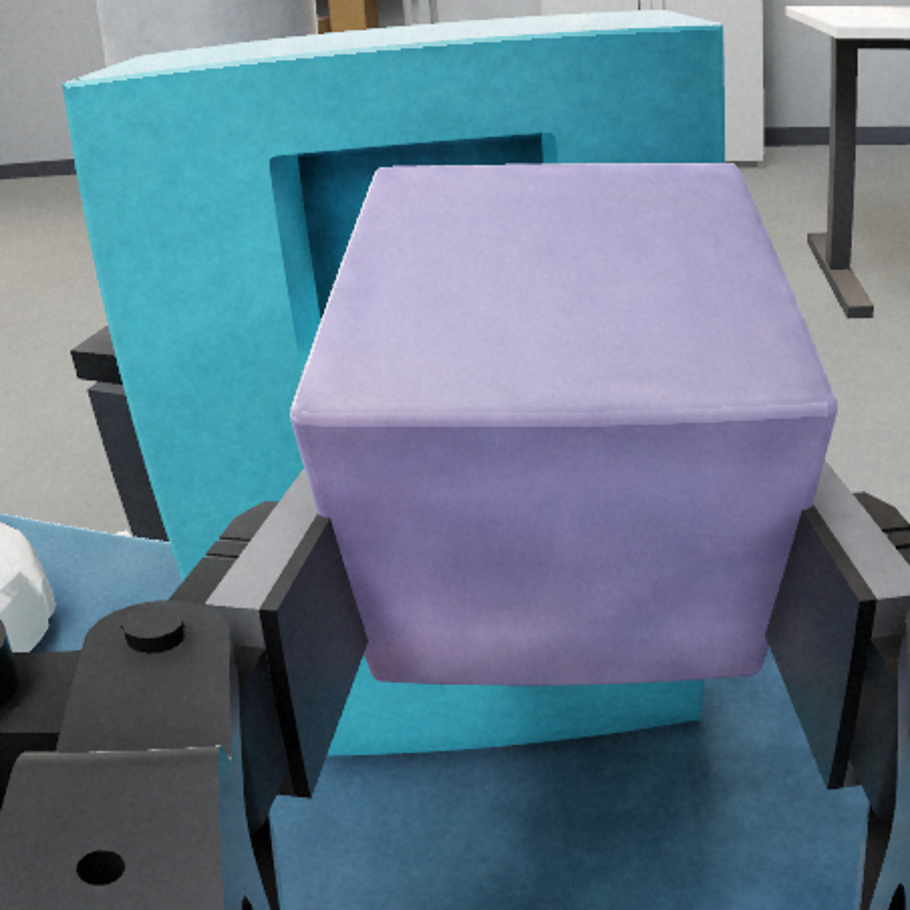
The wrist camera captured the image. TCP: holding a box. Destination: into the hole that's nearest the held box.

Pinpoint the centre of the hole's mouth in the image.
(423, 278)
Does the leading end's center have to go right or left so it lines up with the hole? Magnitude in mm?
21.8 mm left
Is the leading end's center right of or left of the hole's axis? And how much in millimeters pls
21.8 mm right
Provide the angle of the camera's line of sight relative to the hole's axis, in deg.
21
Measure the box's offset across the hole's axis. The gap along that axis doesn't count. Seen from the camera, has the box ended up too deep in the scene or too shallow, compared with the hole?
Too shallow
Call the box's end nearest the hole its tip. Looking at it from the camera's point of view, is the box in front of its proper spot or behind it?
front
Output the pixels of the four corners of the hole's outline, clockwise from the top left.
(268, 156), (555, 132), (568, 387), (308, 409)
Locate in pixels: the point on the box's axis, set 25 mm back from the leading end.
(560, 422)
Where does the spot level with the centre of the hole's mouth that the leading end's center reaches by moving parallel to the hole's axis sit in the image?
(538, 245)
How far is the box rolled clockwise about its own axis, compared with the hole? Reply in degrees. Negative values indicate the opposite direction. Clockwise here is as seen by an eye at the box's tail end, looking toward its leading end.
+1
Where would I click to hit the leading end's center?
(558, 307)
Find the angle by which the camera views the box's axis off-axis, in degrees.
37
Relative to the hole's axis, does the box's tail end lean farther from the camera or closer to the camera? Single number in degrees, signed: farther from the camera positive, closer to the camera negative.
+13
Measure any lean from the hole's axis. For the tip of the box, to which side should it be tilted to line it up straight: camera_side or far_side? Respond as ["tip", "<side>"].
["tip", "far_side"]
